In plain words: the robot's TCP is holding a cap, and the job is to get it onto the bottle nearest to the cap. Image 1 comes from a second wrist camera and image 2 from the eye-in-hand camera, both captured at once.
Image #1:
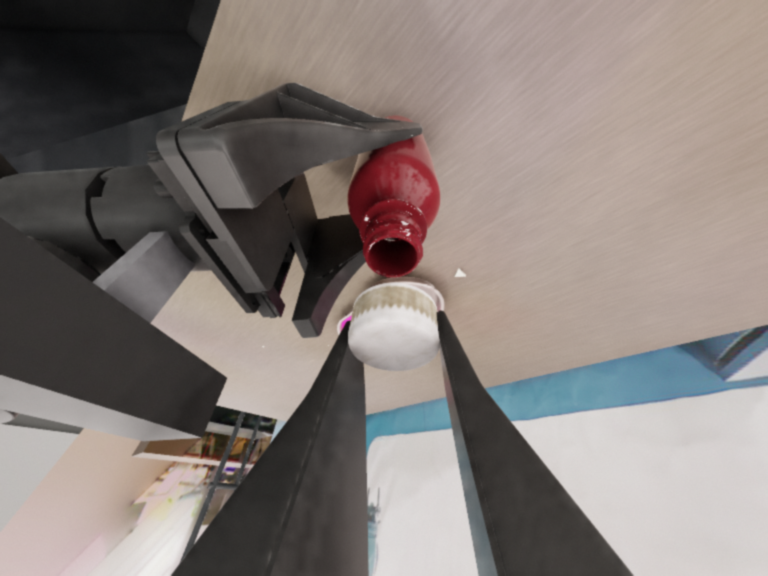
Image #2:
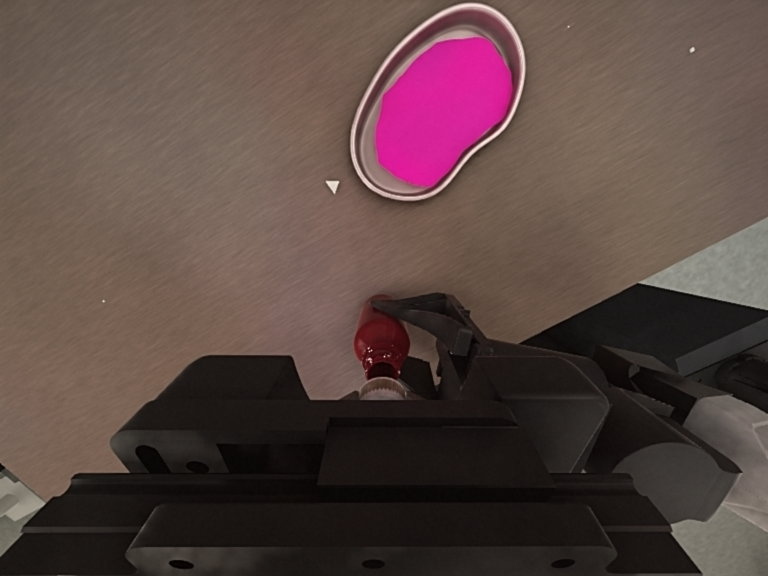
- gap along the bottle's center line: 28 mm
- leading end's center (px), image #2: (381, 396)
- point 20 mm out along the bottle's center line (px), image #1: (391, 292)
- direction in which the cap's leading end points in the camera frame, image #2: [-0.02, -0.32, 0.95]
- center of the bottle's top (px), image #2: (382, 374)
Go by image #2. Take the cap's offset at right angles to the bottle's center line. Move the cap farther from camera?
Yes
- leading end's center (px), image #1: (394, 313)
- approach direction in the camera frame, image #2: [-0.02, -0.24, 0.97]
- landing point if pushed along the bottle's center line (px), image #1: (394, 262)
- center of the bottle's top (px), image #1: (392, 258)
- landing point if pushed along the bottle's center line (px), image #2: (381, 371)
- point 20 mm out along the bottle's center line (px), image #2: (382, 392)
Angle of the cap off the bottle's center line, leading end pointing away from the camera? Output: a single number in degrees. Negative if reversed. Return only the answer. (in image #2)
-5.2
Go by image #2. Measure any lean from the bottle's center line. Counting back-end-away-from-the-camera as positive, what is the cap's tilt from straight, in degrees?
5.2 degrees
